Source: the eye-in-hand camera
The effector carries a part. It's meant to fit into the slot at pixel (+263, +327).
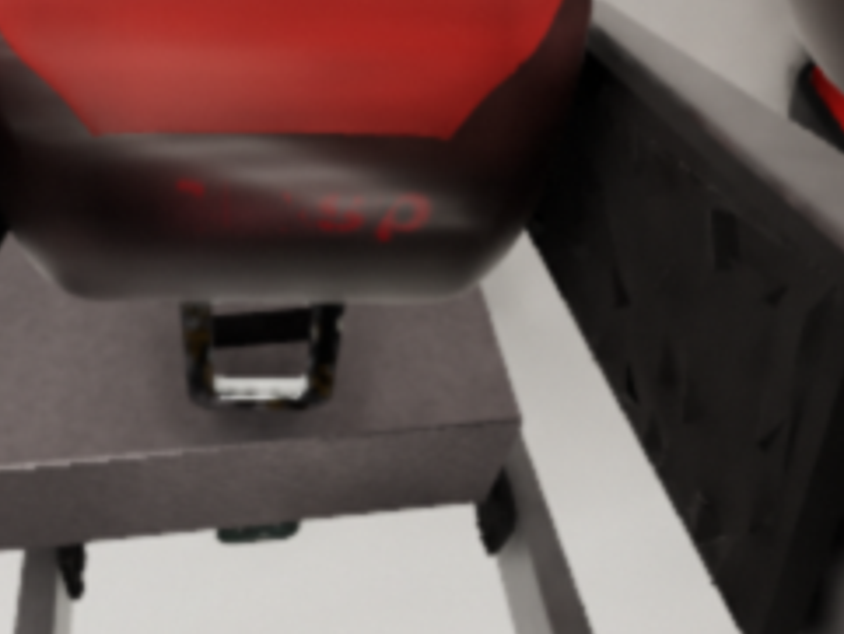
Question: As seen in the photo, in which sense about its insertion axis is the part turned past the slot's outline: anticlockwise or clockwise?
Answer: clockwise
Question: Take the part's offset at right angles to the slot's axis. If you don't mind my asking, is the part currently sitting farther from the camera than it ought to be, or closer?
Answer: closer
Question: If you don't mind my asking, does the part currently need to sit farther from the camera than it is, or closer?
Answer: farther
